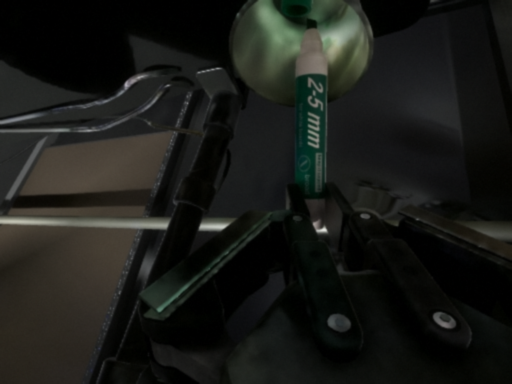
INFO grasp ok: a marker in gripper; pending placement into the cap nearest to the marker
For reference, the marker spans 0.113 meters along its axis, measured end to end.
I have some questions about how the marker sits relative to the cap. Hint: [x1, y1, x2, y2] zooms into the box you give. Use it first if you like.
[270, 0, 370, 100]
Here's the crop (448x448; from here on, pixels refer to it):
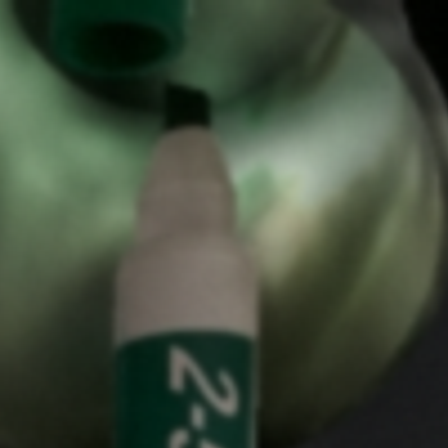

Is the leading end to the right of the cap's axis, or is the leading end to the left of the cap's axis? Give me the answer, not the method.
Right

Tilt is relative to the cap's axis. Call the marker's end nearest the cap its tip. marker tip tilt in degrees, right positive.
-3

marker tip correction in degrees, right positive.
3

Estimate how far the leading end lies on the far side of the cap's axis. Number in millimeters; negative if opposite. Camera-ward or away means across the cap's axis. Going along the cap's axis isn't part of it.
-3.4

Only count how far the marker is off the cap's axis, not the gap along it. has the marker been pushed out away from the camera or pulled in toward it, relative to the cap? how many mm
pulled in toward the camera, 3.4 mm
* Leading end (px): [182, 82]
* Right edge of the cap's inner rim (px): [170, 46]
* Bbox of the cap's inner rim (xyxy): [66, 21, 169, 70]
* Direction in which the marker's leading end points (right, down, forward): [-0.01, -0.99, -0.10]
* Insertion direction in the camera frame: [0.05, -0.99, -0.13]

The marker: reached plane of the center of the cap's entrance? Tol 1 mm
No
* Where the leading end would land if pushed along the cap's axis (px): [185, 32]
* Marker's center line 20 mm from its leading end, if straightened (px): [171, 259]
